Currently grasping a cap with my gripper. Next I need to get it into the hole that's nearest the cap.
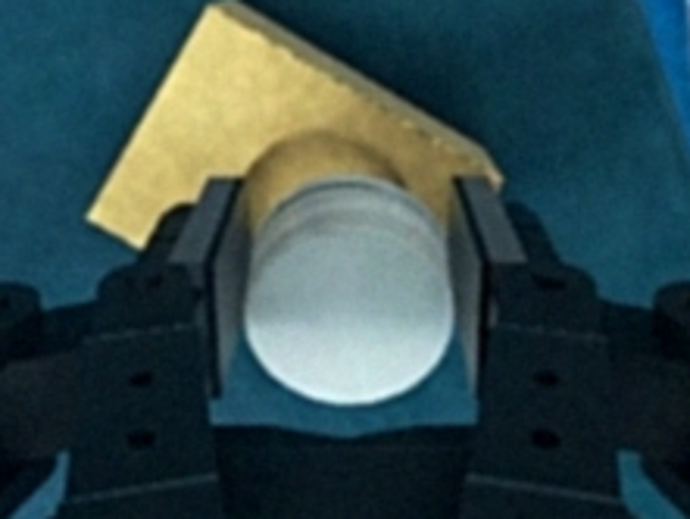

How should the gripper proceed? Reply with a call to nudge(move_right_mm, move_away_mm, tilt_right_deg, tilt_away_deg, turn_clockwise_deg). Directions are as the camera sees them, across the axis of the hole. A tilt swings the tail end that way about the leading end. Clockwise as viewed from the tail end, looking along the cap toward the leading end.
nudge(-6.3, 2.0, -1, -12, 0)
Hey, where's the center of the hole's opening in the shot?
(322, 215)
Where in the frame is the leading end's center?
(349, 262)
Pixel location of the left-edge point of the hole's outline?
(233, 209)
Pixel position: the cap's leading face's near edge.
(356, 173)
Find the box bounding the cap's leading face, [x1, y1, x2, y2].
[250, 173, 448, 344]
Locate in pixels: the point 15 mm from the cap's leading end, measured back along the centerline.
(349, 309)
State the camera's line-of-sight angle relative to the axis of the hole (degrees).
17°
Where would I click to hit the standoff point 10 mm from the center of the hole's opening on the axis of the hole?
(320, 229)
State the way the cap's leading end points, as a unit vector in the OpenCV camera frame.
[0.00, -0.36, 0.93]
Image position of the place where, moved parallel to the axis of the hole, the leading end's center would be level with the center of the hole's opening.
(350, 209)
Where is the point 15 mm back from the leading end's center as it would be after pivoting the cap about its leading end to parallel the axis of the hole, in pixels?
(348, 292)
